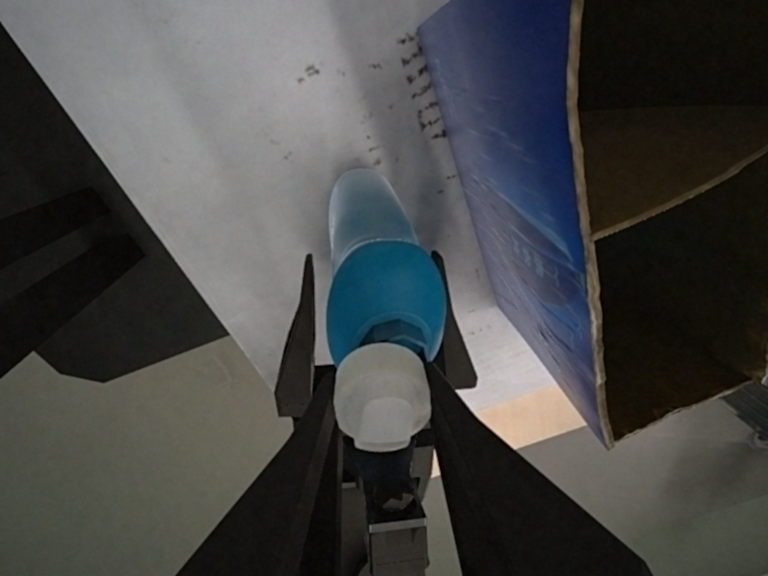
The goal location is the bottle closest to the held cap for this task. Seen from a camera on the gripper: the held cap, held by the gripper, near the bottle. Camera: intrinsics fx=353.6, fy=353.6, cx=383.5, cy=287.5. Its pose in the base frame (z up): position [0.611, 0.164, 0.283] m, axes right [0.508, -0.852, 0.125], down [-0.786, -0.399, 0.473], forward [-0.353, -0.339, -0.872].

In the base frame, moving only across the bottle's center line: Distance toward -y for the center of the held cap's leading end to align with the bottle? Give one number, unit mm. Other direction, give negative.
4
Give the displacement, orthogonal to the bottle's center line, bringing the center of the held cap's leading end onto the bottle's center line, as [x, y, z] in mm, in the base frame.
[5.1, -4.2, 0.0]
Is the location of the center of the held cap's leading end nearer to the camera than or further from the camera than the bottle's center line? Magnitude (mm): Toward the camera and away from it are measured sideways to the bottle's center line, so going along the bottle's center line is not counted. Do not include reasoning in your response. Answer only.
Further, 1 mm
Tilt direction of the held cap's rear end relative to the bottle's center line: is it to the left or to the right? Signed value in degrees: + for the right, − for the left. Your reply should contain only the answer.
-4
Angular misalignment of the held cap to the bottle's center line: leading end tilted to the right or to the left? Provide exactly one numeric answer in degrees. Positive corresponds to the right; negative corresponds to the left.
4
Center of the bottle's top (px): (396, 364)
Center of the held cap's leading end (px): (381, 378)
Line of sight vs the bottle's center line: 42°
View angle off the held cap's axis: 44°
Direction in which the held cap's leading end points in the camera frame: [-0.06, -0.49, 0.87]
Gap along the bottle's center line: 4 mm
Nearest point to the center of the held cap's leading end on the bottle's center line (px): (398, 372)
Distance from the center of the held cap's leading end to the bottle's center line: 7 mm
